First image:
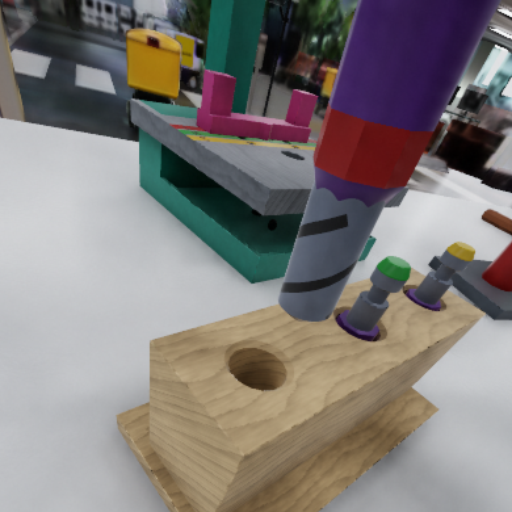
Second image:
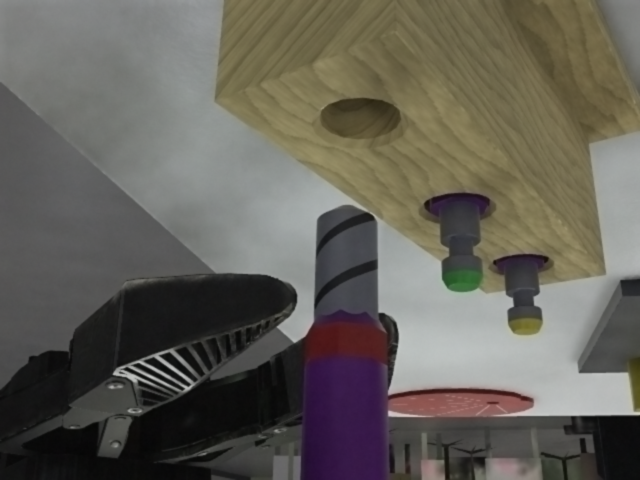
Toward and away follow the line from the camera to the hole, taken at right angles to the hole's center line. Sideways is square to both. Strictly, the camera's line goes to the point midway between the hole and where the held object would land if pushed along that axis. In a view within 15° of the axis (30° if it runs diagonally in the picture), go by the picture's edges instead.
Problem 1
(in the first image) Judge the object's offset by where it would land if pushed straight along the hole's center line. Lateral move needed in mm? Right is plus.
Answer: -4.5 mm
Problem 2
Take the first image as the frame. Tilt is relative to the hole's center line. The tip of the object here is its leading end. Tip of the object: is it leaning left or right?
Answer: Right.
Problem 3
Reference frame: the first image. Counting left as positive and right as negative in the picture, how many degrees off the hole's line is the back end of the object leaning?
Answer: 3°
